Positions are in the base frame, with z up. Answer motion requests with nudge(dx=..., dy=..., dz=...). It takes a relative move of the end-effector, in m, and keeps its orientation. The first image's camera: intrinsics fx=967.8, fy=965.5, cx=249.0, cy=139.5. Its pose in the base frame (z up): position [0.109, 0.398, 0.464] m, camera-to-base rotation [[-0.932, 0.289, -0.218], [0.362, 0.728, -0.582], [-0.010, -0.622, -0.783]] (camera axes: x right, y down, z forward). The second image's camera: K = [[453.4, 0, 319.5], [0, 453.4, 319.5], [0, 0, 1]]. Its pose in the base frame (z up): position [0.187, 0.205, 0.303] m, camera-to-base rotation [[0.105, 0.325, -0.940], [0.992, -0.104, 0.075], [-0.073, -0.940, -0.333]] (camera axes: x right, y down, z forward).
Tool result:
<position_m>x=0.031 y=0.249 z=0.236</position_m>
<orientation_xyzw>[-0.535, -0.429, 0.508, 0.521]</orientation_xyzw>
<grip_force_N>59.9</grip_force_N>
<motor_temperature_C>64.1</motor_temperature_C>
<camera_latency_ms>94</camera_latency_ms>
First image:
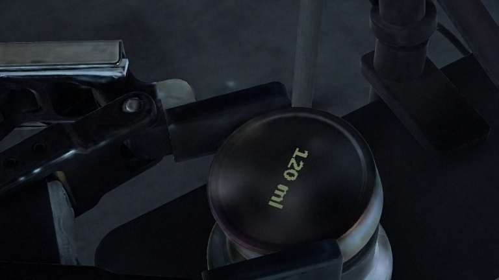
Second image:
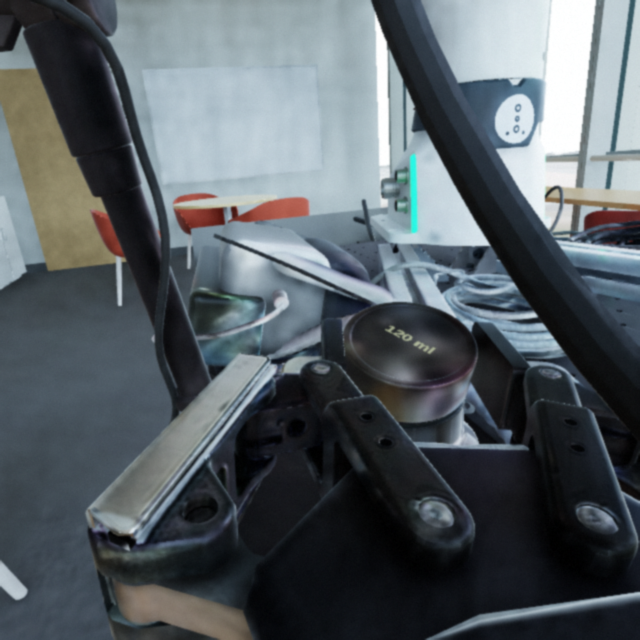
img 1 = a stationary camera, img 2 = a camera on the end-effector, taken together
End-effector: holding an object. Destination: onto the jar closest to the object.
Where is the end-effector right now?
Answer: x=0.031 y=0.249 z=0.236
